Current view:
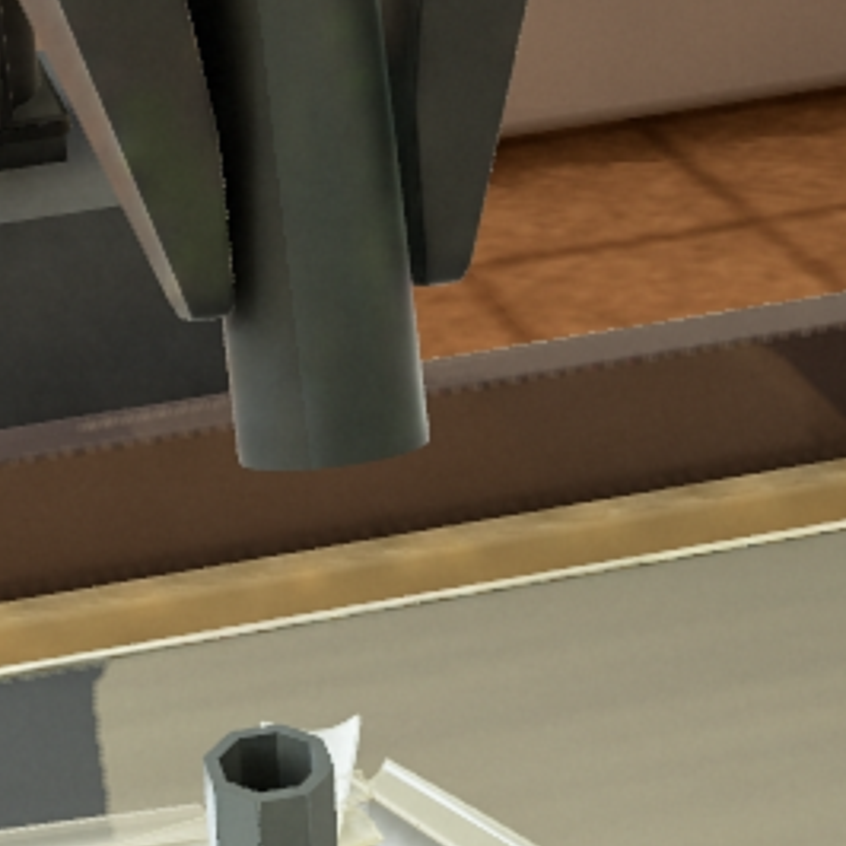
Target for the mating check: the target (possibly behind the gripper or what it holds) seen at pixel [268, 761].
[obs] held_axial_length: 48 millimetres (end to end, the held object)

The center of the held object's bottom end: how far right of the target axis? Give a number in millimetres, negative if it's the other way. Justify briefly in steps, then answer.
Lower end at (333, 449), target at (268, 761)
Gap along the axis ≈ 33.2 mm
Pushed straight on, it lands at (343, 749)
Its miss has a component of 75.6 px right
Scale that way ≈ 10.3 px/mm
Offset = 75.6 / 10.3 = 7.3 mm
Answer: +7.3
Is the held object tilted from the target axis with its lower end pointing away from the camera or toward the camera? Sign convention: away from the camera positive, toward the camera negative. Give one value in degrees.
-18
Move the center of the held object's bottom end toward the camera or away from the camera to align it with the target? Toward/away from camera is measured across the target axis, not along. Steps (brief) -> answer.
Lower end at (333, 449), target at (268, 761)
Gap along the axis ≈ 33.2 mm
Pushed straight on, it lands at (343, 749)
Its miss has a component of 9.0 px away from the camera
Scale that way ≈ 6.04 px/mm
Offset = 9.0 / 6.04 = 1.5 mm
Answer: Toward
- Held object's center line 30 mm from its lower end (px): (294, 110)
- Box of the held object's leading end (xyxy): [239, 429, 429, 470]
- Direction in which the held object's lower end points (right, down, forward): [0.14, 0.96, 0.23]
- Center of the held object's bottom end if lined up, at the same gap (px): (251, 461)
